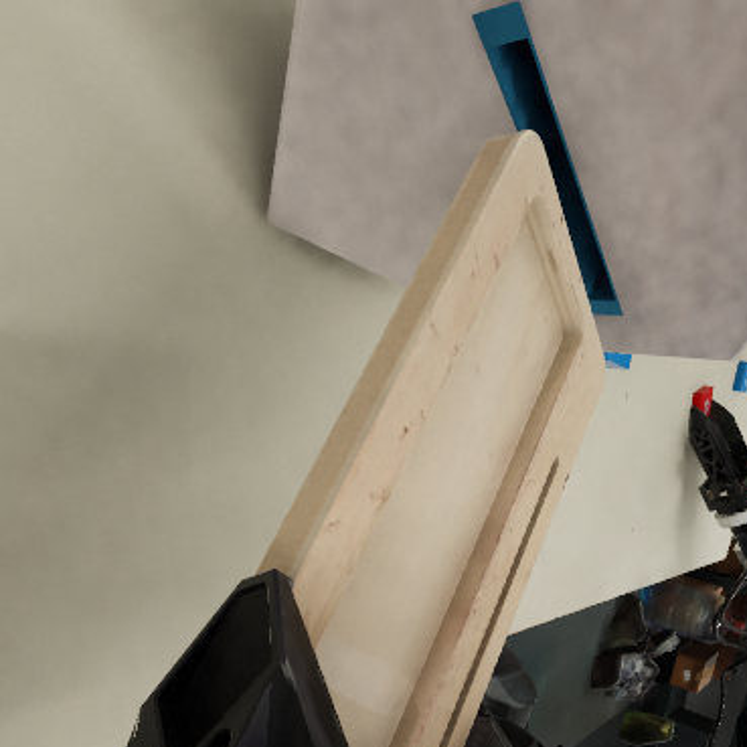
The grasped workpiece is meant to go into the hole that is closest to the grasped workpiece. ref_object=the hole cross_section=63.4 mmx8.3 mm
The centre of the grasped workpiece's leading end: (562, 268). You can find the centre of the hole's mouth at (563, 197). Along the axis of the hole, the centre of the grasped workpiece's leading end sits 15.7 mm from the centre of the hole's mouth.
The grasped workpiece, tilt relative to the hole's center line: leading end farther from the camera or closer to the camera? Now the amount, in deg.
Farther, 9°
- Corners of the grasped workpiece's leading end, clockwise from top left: (500, 134), (539, 125), (607, 364), (578, 364)
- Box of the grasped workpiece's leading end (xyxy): [500, 125, 607, 364]
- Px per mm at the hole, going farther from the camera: 3.6
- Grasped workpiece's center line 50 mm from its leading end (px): (477, 461)
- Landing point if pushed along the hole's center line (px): (590, 208)
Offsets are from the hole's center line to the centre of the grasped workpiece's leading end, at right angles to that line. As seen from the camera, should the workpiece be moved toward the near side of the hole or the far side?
far
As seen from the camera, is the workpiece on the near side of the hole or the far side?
near
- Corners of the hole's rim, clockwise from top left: (487, 48), (527, 38), (615, 300), (586, 300)
